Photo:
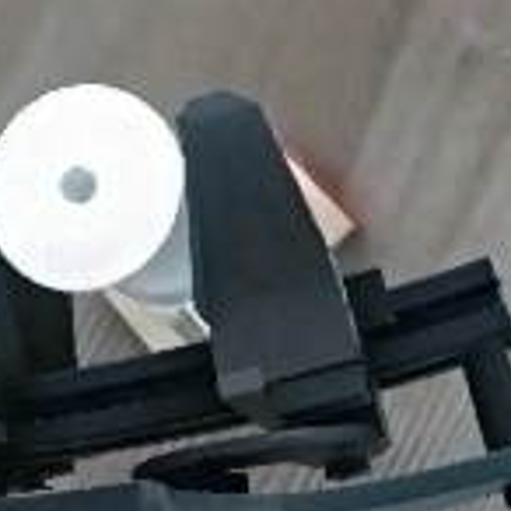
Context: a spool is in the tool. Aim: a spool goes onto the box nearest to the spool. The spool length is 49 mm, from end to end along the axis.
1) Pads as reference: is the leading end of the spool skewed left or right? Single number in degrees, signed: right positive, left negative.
-2
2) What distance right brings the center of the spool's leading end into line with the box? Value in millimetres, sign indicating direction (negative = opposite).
-12
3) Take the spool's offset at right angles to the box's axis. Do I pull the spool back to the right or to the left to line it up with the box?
left
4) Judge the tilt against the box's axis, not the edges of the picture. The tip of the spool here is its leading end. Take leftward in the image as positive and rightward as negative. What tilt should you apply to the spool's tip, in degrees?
-3°
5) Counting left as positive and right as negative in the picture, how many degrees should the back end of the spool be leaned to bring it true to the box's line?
3°
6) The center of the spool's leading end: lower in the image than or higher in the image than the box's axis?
higher
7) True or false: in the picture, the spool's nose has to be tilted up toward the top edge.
True
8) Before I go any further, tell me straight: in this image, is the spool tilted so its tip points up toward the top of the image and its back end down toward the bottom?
No
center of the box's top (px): [214, 247]
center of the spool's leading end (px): [167, 231]
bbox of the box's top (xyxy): [81, 106, 359, 384]
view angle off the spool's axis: 17 degrees
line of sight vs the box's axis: 15 degrees
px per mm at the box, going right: 3.2
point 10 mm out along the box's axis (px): [205, 248]
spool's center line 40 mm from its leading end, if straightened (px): [85, 226]
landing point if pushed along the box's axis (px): [254, 234]
